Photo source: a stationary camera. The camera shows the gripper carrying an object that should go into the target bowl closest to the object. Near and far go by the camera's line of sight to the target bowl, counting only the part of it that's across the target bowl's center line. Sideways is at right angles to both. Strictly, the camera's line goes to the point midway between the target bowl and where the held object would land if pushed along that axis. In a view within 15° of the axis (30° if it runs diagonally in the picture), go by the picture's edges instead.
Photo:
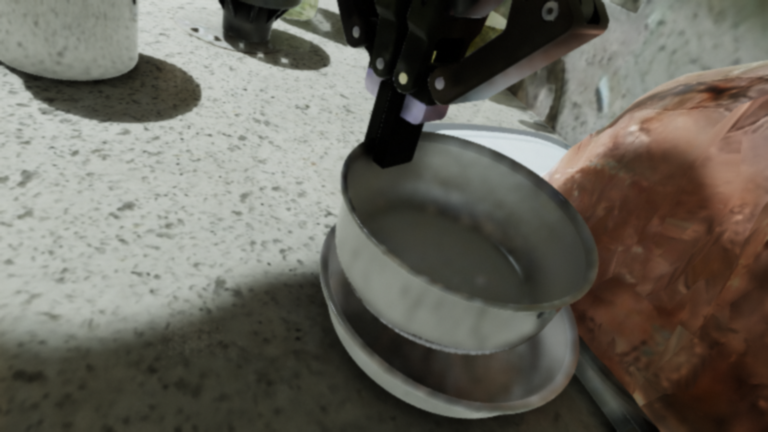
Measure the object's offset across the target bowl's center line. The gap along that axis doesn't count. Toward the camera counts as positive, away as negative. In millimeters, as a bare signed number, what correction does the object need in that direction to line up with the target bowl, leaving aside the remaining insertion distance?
-9
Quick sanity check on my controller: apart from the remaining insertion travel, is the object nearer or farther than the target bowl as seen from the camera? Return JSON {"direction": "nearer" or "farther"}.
{"direction": "nearer"}
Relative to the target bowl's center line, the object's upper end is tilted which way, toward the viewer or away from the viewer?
Toward
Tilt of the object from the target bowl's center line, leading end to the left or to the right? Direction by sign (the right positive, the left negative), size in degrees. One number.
1
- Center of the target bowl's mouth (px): [453, 282]
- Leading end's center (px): [437, 270]
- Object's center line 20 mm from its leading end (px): [452, 240]
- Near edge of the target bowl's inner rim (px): [405, 375]
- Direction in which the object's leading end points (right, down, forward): [-0.27, 0.75, 0.61]
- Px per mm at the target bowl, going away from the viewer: 1.3
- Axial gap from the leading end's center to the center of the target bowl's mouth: 8 mm
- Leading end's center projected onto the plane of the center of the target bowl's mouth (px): [431, 282]
